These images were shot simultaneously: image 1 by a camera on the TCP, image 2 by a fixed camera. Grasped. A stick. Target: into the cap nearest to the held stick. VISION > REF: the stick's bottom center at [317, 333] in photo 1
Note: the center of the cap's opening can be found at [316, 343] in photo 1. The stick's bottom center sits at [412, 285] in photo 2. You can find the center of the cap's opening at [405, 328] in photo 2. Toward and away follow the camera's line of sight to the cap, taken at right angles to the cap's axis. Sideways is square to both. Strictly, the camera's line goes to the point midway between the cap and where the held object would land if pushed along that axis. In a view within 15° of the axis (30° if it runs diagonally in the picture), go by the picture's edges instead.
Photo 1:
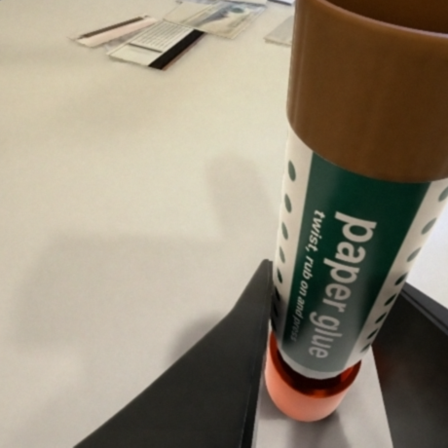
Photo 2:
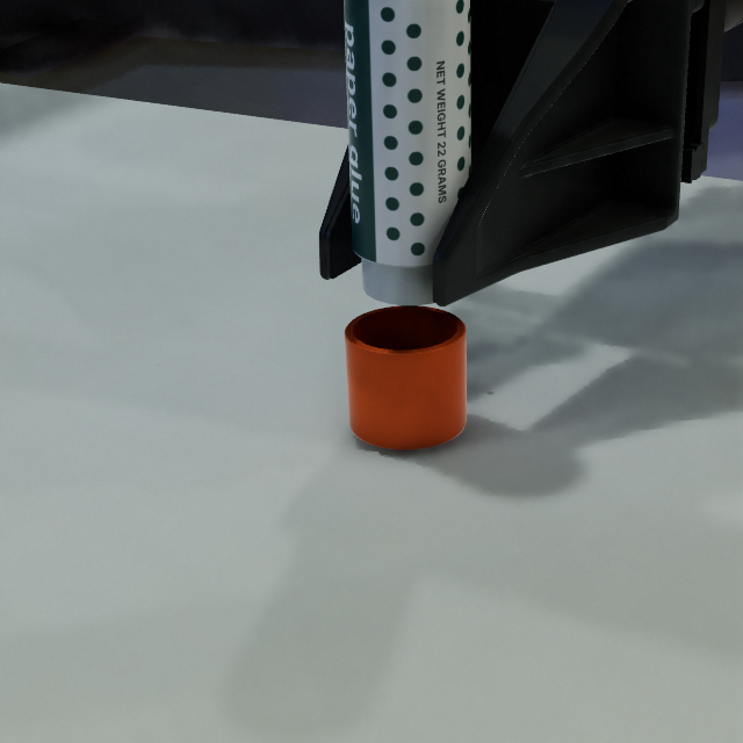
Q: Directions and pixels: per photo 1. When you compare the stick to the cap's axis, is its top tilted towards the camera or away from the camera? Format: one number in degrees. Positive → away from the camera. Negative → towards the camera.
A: +0.2

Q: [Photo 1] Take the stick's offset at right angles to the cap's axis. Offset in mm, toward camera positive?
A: 2 mm

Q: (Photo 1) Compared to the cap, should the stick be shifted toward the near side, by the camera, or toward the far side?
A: Toward the far side, 2 mm.

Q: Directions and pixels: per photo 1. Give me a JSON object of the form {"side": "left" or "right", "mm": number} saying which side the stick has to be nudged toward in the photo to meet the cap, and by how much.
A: {"side": "right", "mm": 1}

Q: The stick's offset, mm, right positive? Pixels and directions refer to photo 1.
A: -1 mm
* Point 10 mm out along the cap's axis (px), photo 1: [321, 329]
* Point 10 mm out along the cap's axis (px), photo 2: [403, 289]
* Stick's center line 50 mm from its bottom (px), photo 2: [408, 77]
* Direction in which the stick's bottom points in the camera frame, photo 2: [0.03, 0.90, 0.44]
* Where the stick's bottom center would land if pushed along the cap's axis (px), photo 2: [413, 327]
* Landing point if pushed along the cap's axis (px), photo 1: [311, 348]

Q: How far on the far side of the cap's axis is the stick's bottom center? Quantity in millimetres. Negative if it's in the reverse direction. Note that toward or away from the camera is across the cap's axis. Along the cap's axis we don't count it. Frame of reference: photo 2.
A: 0
